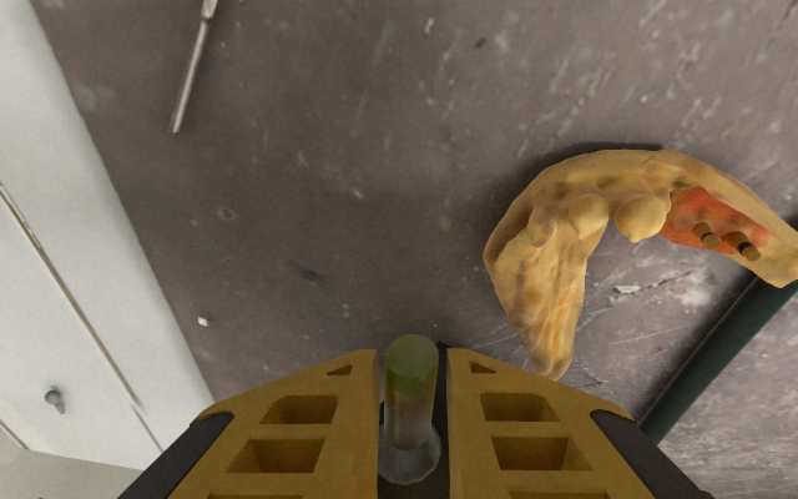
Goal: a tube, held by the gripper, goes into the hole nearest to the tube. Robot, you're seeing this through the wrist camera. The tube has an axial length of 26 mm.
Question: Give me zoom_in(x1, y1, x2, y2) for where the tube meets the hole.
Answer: zoom_in(310, 259, 550, 499)
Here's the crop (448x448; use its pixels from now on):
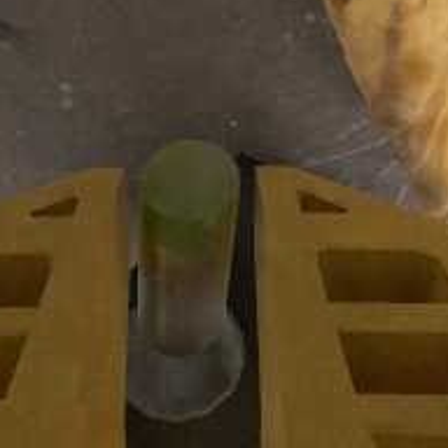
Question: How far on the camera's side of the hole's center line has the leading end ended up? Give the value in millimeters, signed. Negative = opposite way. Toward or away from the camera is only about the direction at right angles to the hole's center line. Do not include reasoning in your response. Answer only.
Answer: -3.3
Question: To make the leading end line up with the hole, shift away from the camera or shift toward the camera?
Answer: toward
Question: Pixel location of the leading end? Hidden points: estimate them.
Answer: (180, 314)
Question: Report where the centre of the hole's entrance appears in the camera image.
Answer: (178, 350)
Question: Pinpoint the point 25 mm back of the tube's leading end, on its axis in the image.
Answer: (187, 187)
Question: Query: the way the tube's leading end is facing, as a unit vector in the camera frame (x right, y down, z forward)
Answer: [-0.02, 0.82, 0.58]
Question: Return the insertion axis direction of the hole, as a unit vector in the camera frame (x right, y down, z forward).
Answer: [-0.01, 0.82, 0.58]
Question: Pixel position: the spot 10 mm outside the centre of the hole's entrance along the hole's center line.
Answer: (179, 305)
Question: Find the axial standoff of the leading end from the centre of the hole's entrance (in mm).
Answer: 2.8 mm
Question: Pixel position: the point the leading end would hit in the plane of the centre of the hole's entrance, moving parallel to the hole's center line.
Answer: (180, 326)
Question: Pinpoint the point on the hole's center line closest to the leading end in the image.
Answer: (178, 338)
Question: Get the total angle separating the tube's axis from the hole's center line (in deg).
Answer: 0.5°
